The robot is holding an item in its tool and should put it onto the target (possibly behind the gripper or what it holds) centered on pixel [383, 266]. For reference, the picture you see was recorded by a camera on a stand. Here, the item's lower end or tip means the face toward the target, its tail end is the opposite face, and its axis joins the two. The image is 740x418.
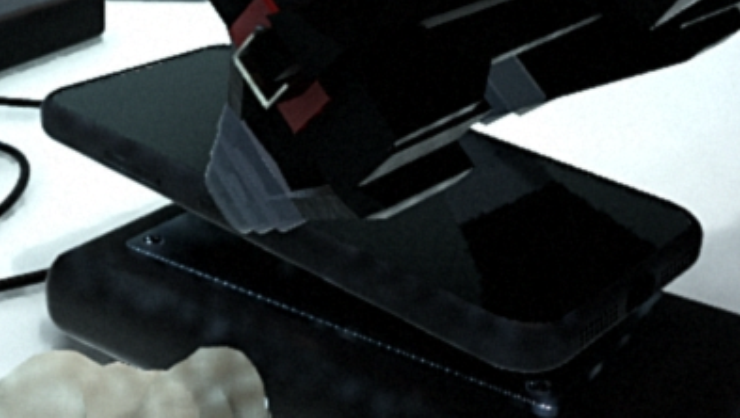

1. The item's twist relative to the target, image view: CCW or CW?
CW
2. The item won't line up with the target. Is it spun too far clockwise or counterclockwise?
It's spun 6° too far clockwise.
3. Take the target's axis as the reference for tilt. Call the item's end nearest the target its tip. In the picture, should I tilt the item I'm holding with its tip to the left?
No
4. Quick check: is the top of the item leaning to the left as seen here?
No.
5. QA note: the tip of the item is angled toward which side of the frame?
Left
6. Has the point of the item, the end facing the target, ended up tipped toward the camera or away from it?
Away from it
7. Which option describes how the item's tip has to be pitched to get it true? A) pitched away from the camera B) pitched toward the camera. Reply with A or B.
B
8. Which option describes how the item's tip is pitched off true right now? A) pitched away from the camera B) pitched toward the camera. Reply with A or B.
A
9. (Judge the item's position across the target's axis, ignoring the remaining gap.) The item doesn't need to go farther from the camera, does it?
No, it doesn't.
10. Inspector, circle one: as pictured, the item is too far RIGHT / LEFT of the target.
Left
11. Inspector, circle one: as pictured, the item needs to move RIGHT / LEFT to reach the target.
Right
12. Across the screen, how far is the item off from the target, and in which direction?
12 mm to the left
